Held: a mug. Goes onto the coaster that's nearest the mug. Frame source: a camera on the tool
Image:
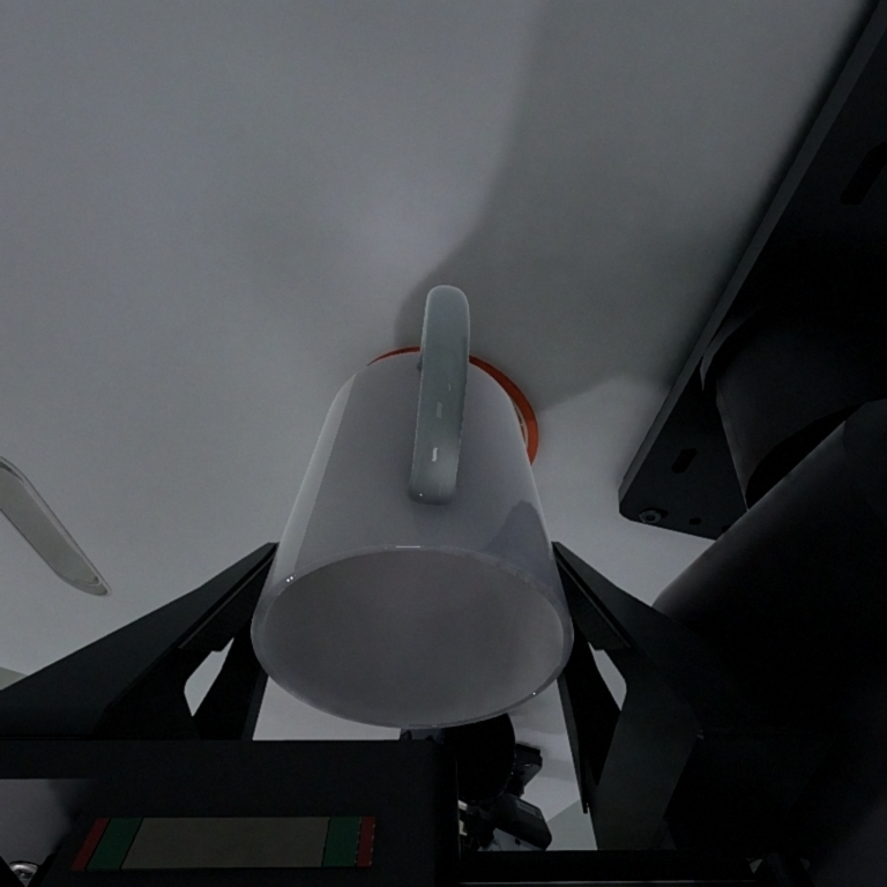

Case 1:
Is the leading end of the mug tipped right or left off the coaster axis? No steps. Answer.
Left
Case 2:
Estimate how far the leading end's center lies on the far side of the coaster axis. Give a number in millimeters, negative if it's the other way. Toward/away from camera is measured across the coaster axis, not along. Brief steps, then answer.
Leading end at (423, 436), coaster at (438, 434)
Gap along the axis ≈ 34.8 mm
Pushed straight on, it lands at (442, 387)
Its miss has a component of 45.2 px towards the camera
Scale that way ≈ 1.54 px/mm
Offset = 45.2 / 1.54 = 29.4 mm
Answer: -29.4
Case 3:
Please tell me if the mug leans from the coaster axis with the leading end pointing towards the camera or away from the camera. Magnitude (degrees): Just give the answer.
11° away
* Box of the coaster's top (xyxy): [345, 349, 538, 499]
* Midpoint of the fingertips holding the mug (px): (417, 564)
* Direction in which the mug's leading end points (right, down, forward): [-0.01, -0.58, 0.81]
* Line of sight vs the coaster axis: 44°
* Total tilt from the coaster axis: 15°
